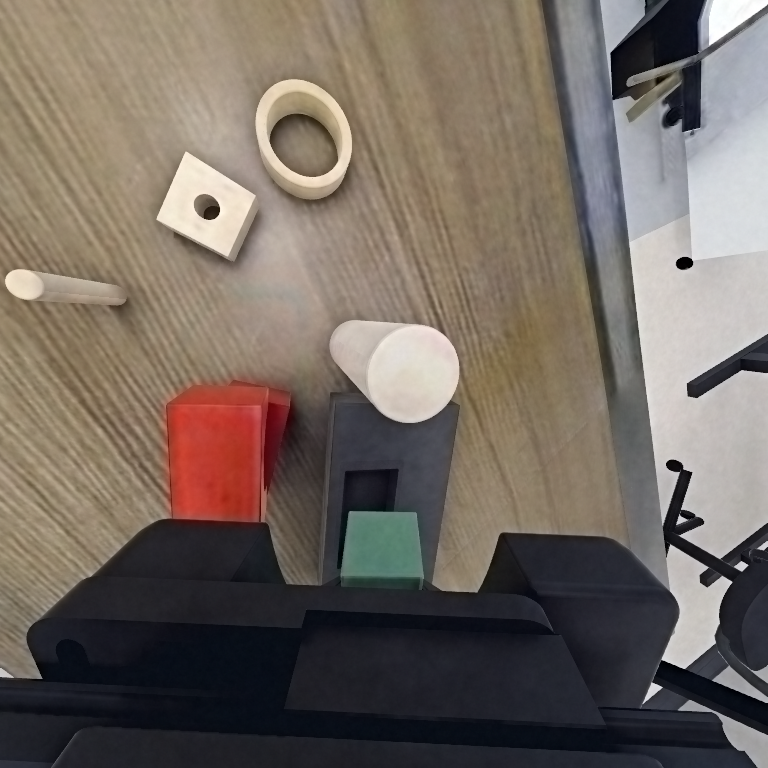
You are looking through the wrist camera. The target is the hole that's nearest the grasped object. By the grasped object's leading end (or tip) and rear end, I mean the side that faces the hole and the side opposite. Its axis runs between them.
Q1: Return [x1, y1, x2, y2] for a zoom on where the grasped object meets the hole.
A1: [220, 330, 510, 620]
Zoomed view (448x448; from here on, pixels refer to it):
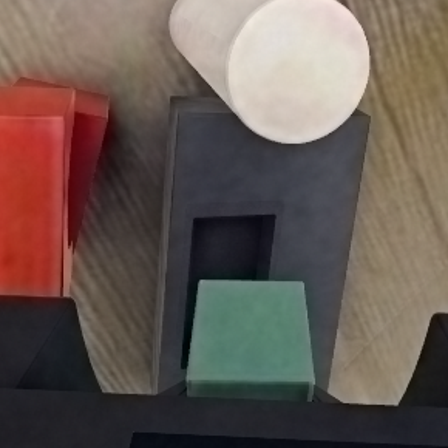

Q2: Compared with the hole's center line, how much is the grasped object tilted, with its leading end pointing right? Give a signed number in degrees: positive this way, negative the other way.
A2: +19

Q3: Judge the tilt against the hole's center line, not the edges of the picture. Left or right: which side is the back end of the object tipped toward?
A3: Left

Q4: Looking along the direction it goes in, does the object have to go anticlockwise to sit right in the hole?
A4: No

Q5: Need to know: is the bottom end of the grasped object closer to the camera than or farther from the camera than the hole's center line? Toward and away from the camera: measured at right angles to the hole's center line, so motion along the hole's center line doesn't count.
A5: closer

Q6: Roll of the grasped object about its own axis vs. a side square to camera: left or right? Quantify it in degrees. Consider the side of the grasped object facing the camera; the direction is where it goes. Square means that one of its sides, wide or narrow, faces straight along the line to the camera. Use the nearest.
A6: 1 degree right

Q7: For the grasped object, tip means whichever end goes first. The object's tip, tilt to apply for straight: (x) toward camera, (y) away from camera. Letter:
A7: y

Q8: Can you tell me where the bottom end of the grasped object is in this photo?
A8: [249, 347]

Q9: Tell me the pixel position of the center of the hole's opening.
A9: [228, 292]

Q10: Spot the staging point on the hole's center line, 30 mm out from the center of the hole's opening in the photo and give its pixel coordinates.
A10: [250, 353]

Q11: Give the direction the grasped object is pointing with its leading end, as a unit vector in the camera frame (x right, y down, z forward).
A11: [0.00, -0.45, 0.89]

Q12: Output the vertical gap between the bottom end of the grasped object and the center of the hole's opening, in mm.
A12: 29

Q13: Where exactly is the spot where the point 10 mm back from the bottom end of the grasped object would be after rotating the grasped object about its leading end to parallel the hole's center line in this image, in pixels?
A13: [258, 372]

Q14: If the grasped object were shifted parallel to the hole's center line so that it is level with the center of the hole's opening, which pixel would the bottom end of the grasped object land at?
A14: [227, 288]
